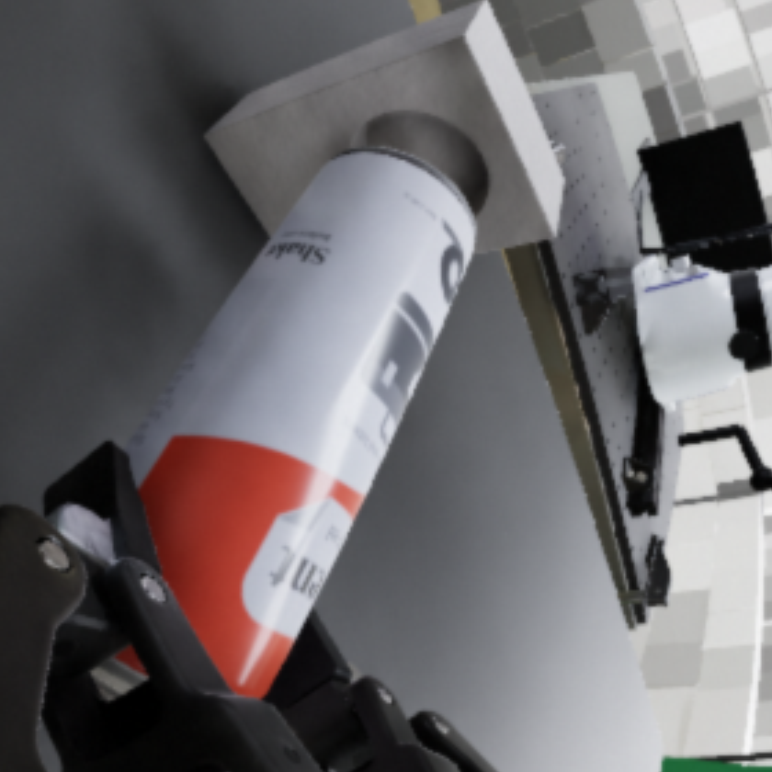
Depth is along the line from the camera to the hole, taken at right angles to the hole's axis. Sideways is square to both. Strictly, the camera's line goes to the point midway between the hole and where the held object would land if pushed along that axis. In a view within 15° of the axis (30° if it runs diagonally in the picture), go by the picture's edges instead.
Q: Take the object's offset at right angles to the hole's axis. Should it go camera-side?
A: No.

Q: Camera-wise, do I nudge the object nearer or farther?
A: farther

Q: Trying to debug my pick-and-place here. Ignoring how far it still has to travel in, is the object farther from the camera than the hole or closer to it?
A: Closer

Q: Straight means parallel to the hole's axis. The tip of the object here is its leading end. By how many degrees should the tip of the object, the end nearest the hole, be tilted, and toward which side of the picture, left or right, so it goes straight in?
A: 1.7° to the left

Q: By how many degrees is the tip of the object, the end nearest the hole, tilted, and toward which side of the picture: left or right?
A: 1.7° to the right

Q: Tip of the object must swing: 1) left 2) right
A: 1

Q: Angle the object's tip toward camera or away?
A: away

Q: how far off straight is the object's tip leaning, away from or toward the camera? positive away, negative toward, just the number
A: -8.3°
